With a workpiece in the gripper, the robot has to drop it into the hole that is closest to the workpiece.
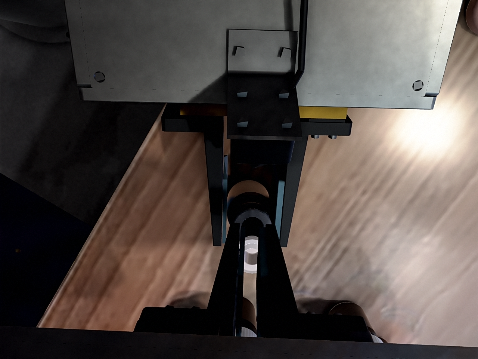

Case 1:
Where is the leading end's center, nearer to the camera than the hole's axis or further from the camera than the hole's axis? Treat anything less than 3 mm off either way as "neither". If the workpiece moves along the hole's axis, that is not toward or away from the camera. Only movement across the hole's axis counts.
Further
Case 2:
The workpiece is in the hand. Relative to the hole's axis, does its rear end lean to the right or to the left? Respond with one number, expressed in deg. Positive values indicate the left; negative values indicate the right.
3
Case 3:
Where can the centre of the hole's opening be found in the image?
(252, 228)
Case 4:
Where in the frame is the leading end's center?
(252, 245)
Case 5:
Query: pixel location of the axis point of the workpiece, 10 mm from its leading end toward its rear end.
(252, 254)
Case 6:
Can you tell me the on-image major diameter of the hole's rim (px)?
22 px
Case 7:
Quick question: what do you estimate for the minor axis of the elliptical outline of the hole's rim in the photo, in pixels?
21 px
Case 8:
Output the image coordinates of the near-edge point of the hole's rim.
(251, 217)
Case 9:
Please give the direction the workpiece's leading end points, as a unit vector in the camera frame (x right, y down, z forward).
[0.03, -0.28, 0.96]
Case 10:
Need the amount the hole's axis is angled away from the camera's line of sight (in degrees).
22°
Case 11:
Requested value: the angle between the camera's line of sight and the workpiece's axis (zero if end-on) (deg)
25°
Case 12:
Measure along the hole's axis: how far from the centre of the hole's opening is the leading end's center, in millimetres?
6.0 mm
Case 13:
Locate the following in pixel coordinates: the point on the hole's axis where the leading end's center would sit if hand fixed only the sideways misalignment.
(253, 232)
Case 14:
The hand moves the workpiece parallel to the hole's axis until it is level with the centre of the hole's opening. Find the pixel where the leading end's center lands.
(251, 240)
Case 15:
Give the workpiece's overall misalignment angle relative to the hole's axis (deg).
3°
